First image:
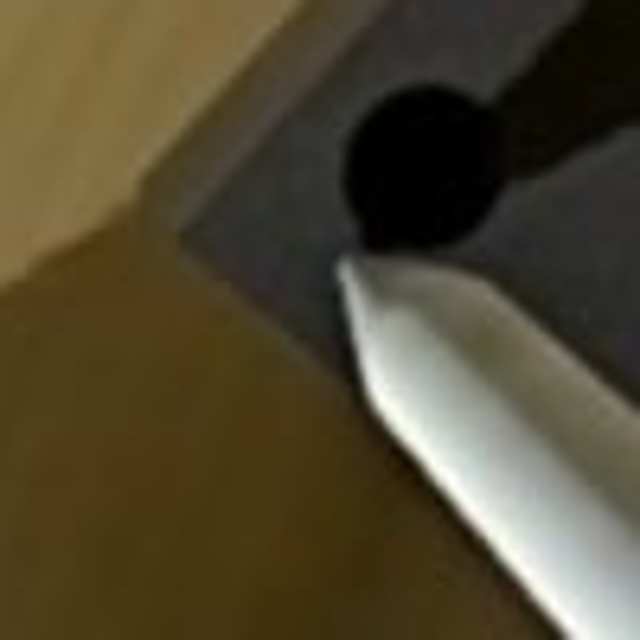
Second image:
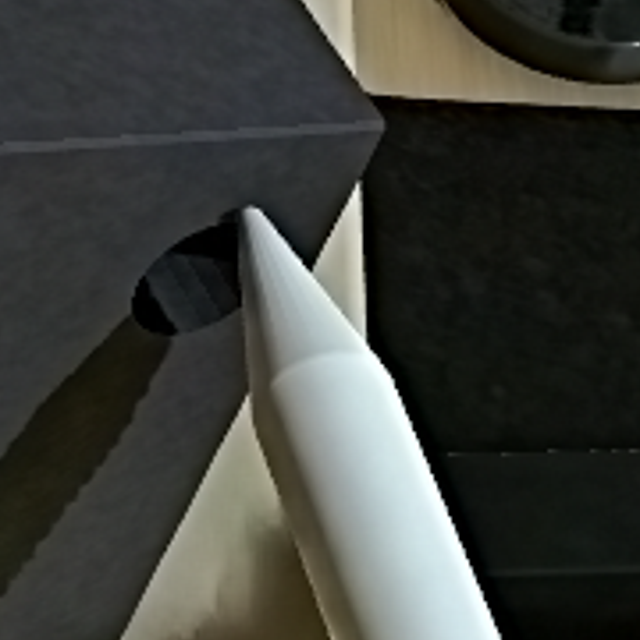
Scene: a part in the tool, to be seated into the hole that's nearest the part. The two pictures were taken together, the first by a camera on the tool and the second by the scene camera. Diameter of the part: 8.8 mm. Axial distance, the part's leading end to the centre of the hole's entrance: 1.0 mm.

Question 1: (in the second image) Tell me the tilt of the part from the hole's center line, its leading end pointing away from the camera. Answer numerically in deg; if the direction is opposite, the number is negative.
9
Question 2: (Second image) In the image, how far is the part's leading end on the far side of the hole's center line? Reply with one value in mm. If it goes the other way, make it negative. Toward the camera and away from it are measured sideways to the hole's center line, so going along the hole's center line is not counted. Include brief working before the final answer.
The second image: leading end at (247, 213), hole at (204, 279)
The first image: leading end at (352, 262), hole at (426, 168)
Let g be the gap along the axis, d the offset away from the second image's camera, and s the offset to the right in the second image
s ≈ 4.7 mm
In the second image it looks -2.2 mm out along the axis: 0.83 g + 0.56 d - 0.01 s = -2.2
In the first image it looks 7.1 mm across the axis (down is positive): -0.86 d + 0.52 s = 7.1
Solving: g = 1.1 mm, d = -5.4 mm
=> -5.4
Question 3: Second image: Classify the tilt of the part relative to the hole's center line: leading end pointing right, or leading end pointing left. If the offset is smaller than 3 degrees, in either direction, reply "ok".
right
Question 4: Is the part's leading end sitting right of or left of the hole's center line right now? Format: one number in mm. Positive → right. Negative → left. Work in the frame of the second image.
4.7
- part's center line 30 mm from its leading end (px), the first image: (526, 439)
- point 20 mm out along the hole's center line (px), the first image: (494, 206)
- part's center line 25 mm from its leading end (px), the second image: (361, 502)
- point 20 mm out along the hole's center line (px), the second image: (343, 504)
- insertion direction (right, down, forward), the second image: [-0.46, -0.76, 0.46]
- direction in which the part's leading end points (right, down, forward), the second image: [-0.29, -0.75, 0.59]
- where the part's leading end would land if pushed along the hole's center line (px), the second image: (240, 201)
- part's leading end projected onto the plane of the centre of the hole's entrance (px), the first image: (349, 260)
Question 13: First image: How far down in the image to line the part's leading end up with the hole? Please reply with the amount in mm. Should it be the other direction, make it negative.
-5.5
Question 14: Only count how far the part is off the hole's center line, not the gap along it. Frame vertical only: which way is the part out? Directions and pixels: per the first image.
Toward the bottom
